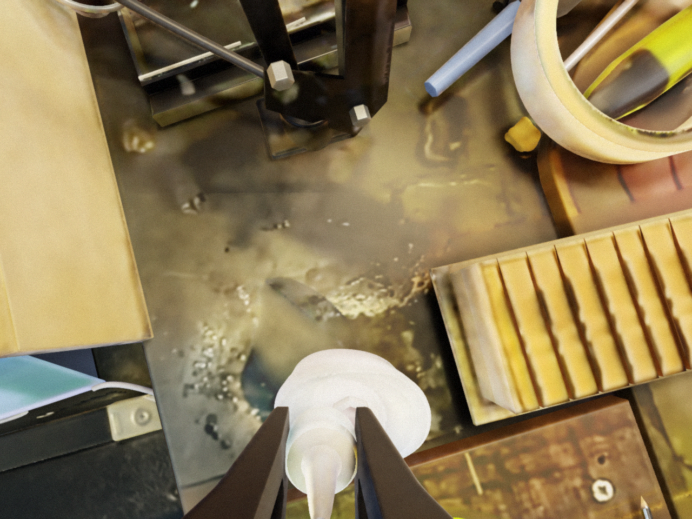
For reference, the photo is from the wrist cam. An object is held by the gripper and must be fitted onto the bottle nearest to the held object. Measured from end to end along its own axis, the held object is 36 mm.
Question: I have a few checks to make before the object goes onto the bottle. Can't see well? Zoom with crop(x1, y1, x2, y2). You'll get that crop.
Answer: crop(240, 329, 430, 519)
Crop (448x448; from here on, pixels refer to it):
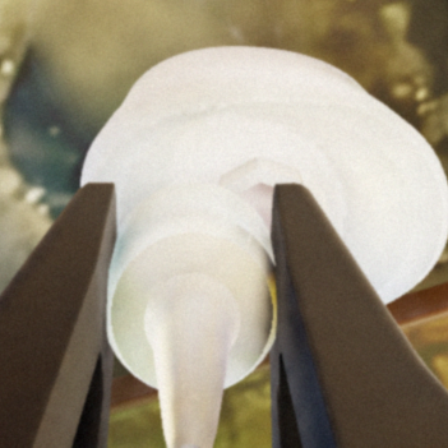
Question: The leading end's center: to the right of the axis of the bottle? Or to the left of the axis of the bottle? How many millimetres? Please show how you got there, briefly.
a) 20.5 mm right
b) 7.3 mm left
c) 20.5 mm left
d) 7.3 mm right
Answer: Leading end at [193, 265], bottle at [264, 229]
Gap along the axis ≈ 5.7 mm
Pushed straight on, it lands at [195, 251]
Its miss has a component of 69.5 px to the left
Scale that way ≈ 9.56 px/mm
Offset = 69.5 / 9.56 = 7.3 mm
Answer: b
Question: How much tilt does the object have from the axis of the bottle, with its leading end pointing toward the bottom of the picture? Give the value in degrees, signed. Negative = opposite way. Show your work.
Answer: Leading end at [193, 265]
30 mm back along its center line: [190, 421]
If it were straight, that would be at [177, 373]
The difference has a component of 49.1 px toward the bottom of the picture
At about 14.63 px/mm, that's 49.1 / 14.63 = 3.4 mm
Its tail end leans asin(3.4 / 30) = 7° that way, so its leading end points toward the top of the picture
Answer: -7
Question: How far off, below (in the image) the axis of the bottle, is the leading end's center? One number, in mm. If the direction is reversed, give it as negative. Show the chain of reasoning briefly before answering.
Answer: Leading end at [193, 265], bottle at [264, 229]
Gap along the axis ≈ 5.7 mm
Pushed straight on, it lands at [195, 251]
Its miss has a component of 21.7 px toward the bottom of the picture
Scale that way ≈ 9.92 px/mm
Offset = 21.7 / 9.92 = 2.2 mm
Answer: 2.2
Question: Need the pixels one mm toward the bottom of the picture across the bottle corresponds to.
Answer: 9.9
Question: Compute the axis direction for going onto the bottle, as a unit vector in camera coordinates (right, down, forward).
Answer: [-0.01, 0.13, 0.99]
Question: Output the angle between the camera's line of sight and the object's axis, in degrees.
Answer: 20
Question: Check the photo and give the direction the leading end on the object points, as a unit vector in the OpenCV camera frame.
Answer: [-0.04, 0.02, 1.00]
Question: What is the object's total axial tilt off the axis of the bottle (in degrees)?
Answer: 7
